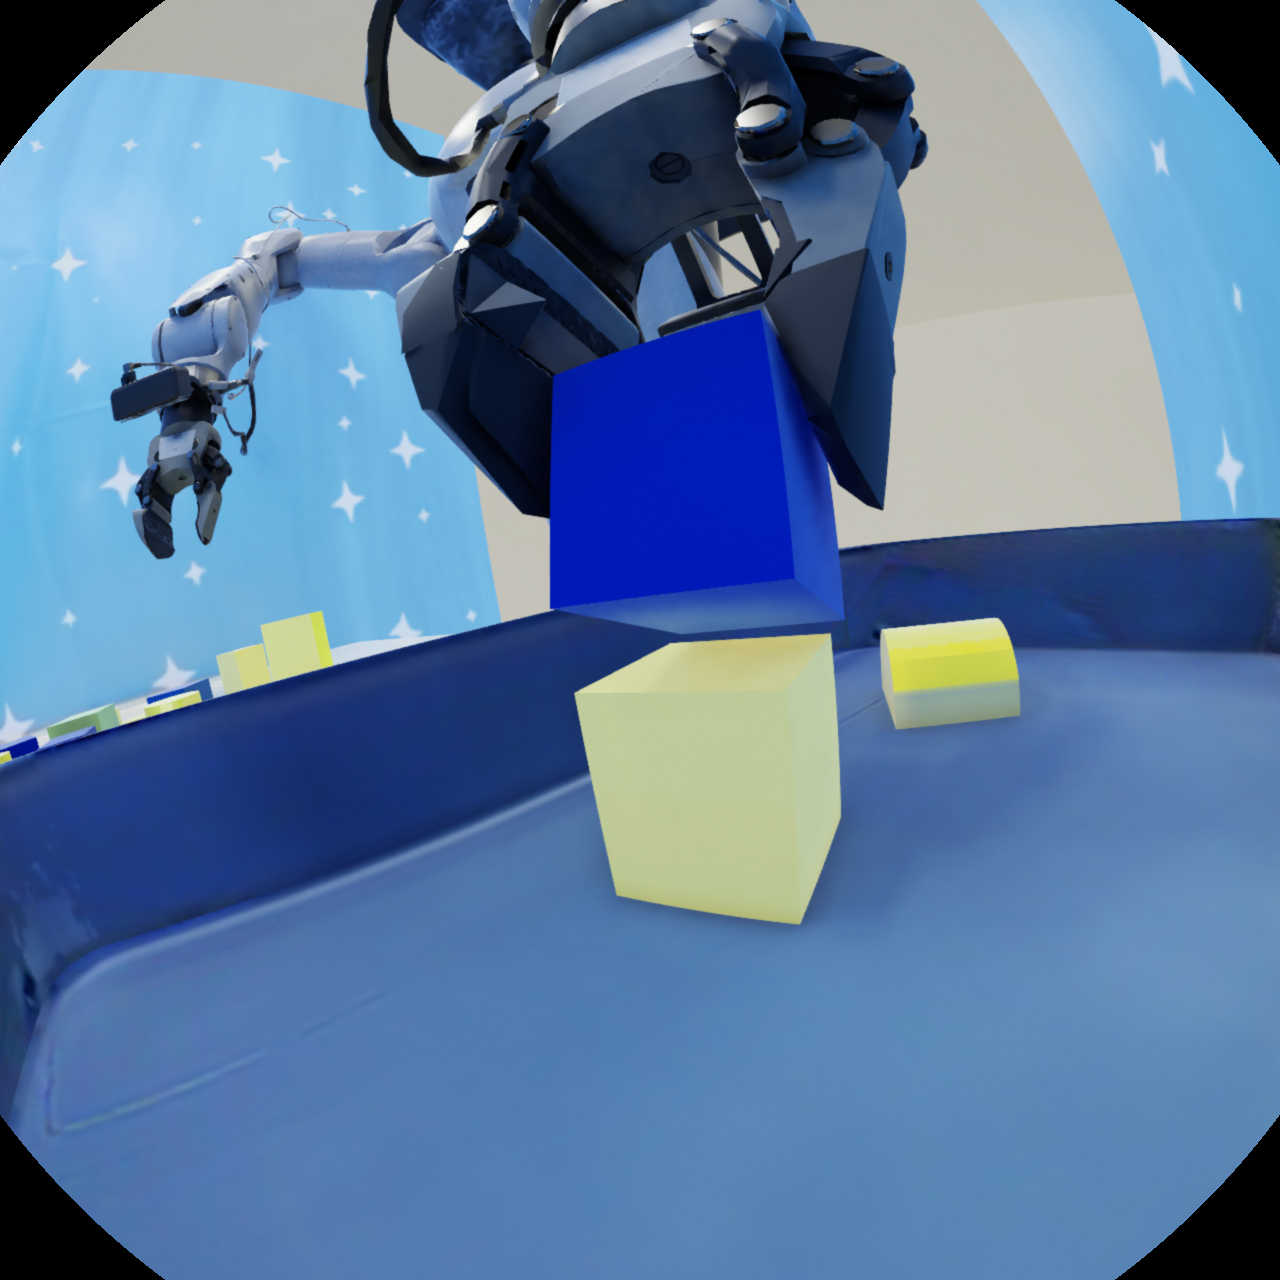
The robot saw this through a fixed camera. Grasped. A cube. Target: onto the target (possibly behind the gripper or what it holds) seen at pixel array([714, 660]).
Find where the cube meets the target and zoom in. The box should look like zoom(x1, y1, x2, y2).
zoom(510, 360, 1020, 870)
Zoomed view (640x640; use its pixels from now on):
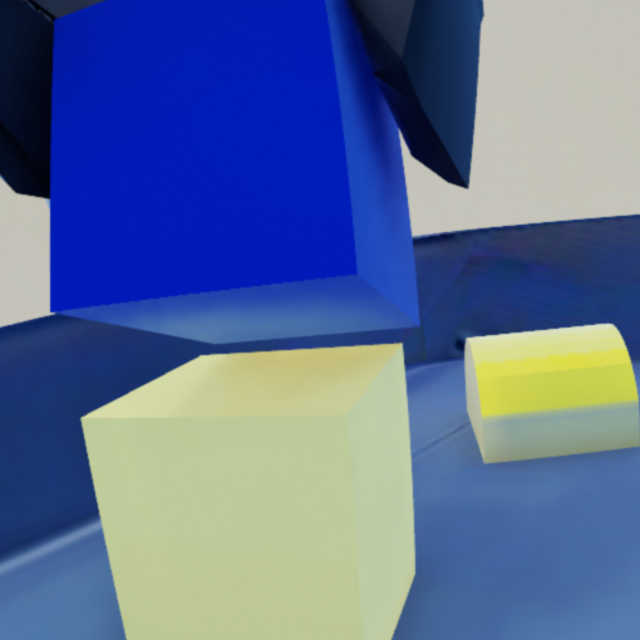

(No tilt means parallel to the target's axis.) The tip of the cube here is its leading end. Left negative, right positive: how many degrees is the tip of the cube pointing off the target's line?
-6°

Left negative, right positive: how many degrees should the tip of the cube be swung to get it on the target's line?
6°

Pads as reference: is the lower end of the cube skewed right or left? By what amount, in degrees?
left, 1°

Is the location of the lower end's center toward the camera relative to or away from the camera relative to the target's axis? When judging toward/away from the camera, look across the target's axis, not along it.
toward

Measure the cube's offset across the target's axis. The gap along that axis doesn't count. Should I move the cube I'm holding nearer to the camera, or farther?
I should move it farther.

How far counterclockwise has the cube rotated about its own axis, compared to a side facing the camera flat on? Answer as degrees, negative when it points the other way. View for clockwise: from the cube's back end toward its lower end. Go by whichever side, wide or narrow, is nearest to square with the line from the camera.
-20

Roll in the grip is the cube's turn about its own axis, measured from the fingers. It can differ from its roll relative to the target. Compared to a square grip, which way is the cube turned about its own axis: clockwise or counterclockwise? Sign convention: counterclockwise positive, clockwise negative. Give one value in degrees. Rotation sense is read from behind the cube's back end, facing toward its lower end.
+1

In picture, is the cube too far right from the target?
Yes

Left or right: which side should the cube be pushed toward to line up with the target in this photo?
left

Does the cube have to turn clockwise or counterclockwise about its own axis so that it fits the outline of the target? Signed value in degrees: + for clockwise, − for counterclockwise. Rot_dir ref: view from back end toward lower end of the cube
+2

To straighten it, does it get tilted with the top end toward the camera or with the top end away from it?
Top toward

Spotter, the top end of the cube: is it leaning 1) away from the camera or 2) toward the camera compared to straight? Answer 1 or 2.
1

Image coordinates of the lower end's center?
(265, 319)

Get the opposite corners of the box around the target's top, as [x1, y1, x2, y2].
[77, 341, 404, 418]

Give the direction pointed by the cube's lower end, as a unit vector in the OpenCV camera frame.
[0.03, 0.99, -0.10]

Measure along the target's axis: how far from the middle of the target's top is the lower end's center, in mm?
6.6 mm

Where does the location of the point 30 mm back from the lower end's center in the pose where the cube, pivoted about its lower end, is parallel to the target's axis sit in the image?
(216, 31)

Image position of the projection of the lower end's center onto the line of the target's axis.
(247, 317)

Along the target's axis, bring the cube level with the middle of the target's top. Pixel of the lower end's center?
(274, 382)
